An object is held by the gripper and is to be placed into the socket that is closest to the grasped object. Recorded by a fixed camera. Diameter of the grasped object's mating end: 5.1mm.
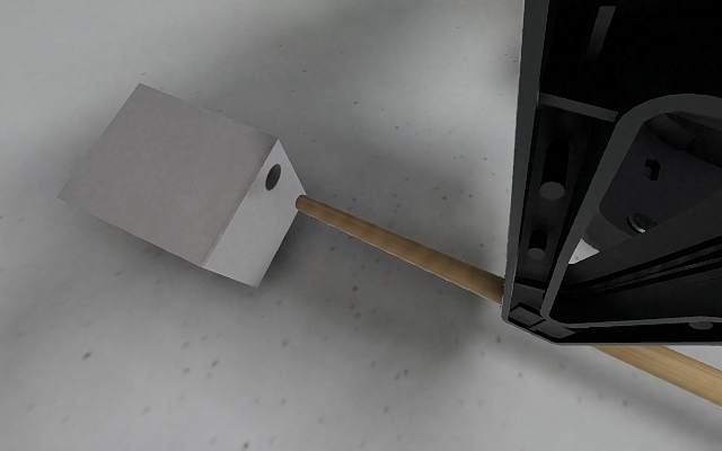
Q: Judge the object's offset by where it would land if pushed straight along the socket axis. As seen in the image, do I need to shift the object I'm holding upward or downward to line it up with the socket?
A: upward

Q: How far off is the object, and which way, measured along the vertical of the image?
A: 3.0 mm toward the bottom

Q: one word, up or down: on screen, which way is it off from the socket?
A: down

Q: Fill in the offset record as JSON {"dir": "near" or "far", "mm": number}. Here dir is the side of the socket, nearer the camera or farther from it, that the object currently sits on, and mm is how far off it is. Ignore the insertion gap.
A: {"dir": "far", "mm": 4.6}

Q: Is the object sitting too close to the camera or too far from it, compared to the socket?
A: Too far
